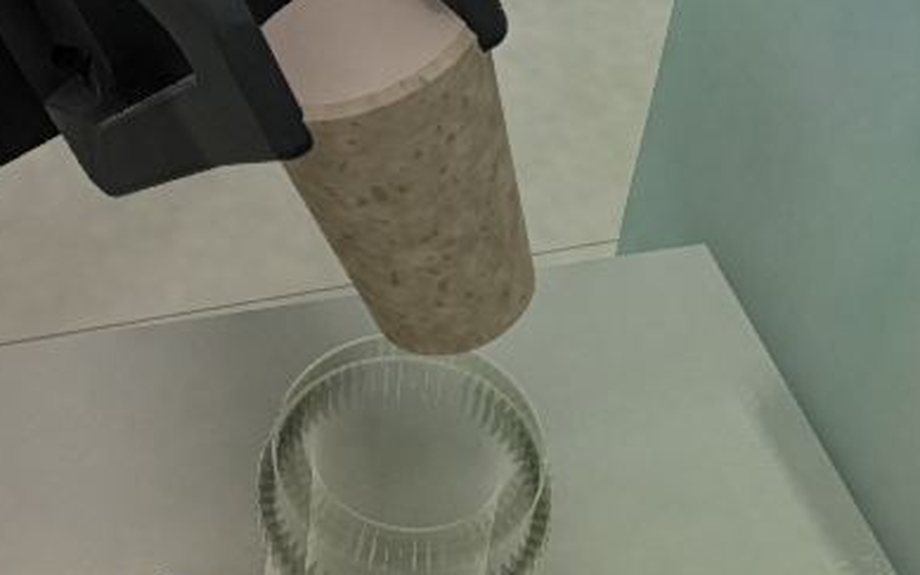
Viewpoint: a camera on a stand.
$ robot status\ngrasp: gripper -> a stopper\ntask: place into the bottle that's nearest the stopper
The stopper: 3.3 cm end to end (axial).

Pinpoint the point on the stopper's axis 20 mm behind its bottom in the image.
(399, 148)
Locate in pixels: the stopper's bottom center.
(457, 299)
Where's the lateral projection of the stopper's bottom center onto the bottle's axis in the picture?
(420, 356)
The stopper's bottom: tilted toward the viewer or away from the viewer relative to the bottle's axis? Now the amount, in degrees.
2° toward
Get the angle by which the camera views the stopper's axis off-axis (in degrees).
48
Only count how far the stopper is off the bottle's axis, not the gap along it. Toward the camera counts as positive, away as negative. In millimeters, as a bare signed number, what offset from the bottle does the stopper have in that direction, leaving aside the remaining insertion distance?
-8.0
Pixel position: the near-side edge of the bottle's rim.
(398, 524)
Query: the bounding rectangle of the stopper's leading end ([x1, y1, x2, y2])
[378, 241, 538, 362]
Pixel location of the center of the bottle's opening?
(411, 430)
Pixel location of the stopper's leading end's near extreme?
(448, 362)
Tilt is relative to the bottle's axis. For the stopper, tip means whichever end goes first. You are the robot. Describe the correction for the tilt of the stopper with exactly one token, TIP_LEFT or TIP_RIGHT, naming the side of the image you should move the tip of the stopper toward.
TIP_LEFT
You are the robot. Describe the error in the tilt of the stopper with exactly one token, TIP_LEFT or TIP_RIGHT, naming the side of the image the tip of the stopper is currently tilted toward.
TIP_RIGHT
